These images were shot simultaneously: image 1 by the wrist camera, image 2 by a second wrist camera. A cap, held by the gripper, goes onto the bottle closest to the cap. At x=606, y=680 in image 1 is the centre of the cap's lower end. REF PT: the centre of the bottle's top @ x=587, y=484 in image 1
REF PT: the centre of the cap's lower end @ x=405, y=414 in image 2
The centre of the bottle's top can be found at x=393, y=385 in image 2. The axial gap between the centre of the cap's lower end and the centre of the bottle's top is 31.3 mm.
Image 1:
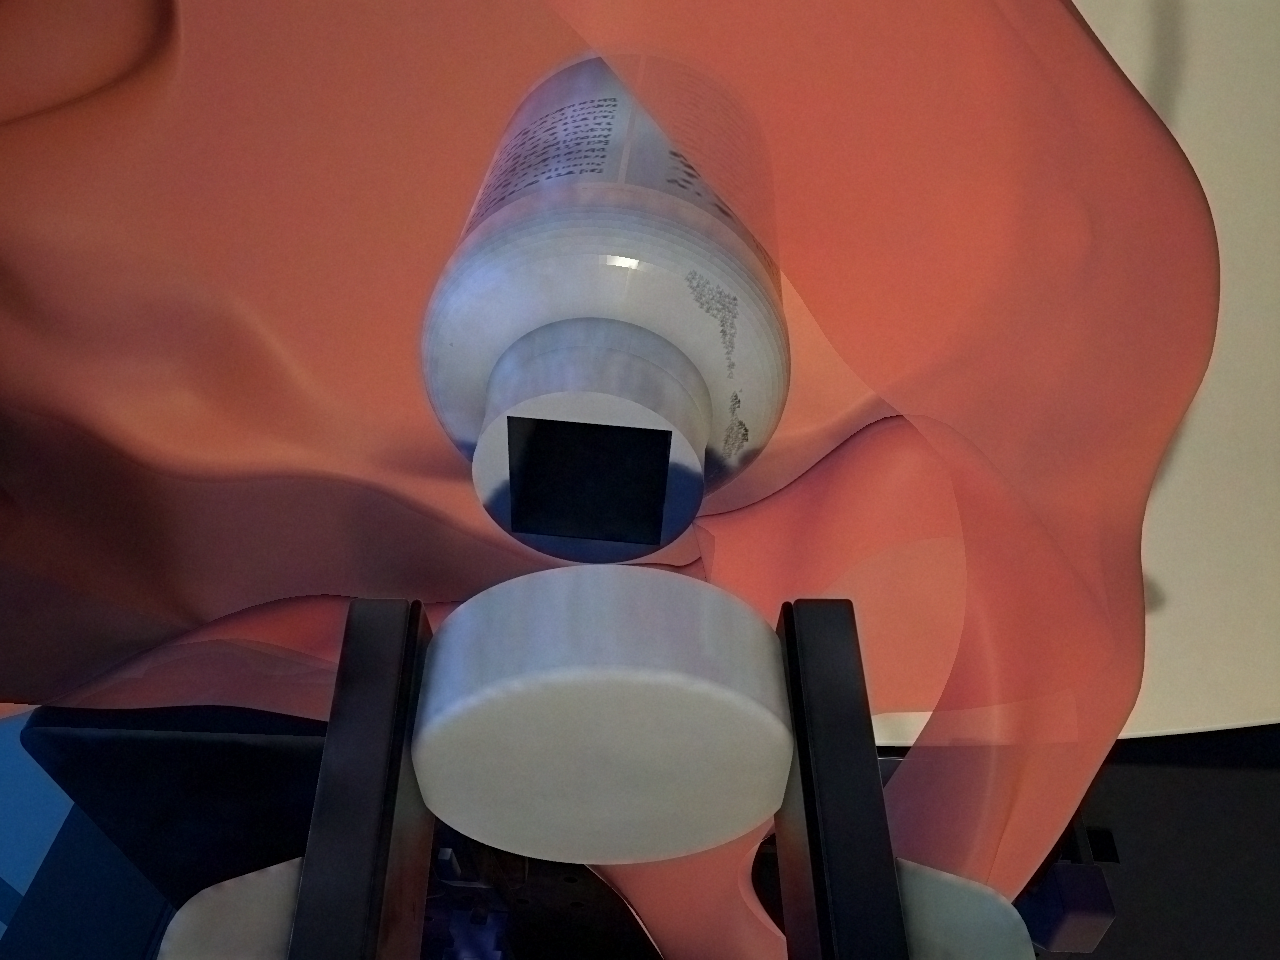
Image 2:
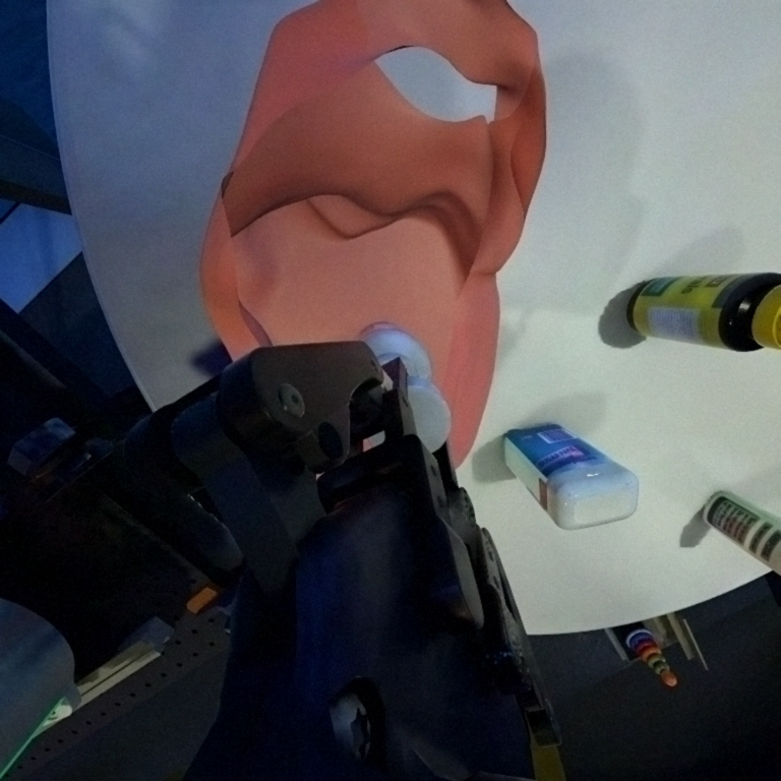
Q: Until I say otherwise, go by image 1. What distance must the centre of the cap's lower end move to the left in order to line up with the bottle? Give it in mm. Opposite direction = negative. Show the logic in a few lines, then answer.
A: Leading end at x=606, y=680, bottle at x=587, y=484
Gap along the axis ≈ 31.3 mm
Pushed straight on, it lands at x=629, y=487
Its miss has a component of 42.0 px to the right
Scale that way ≈ 7.5 px/mm
Offset = 42.0 / 7.5 = 5.6 mm
Answer: 5.6
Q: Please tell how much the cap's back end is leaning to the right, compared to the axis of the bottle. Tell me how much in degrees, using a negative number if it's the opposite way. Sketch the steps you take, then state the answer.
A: Leading end at x=606, y=680
10 mm back along its center line: x=605, y=763
If it were straight, that would be at x=596, y=761
The difference has a component of 8.8 px to the right
At about 9.76 px/mm, that's 8.8 / 9.76 = 0.9 mm
Its back end leans asin(0.9 / 10) = 5° that way, so its leading end points to the left
Answer: 5
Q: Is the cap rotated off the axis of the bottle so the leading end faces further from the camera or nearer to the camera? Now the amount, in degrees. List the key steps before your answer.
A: Leading end at x=606, y=680
10 mm back along its center line: x=605, y=763
If it were straight, that would be at x=596, y=761
The difference has a component of 1.9 px further from the camera
At about 5.29 px/mm, that's 1.9 / 5.29 = 0.4 mm
Its back end leans asin(0.4 / 10) = 2° that way, so its leading end points nearer to the camera
Answer: nearer, 2°
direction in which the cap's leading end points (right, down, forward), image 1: [-0.01, -0.71, 0.71]
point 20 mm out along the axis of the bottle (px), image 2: x=397, y=397
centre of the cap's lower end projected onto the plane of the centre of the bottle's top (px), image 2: x=398, y=393
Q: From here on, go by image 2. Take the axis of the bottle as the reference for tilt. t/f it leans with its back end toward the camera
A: false
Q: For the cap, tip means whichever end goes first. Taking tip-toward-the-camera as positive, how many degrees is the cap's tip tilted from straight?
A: 5 degrees
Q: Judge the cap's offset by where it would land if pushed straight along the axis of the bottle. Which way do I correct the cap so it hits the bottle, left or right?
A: left
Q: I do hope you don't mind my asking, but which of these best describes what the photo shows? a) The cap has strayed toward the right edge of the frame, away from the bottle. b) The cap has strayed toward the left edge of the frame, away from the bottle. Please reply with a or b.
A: a
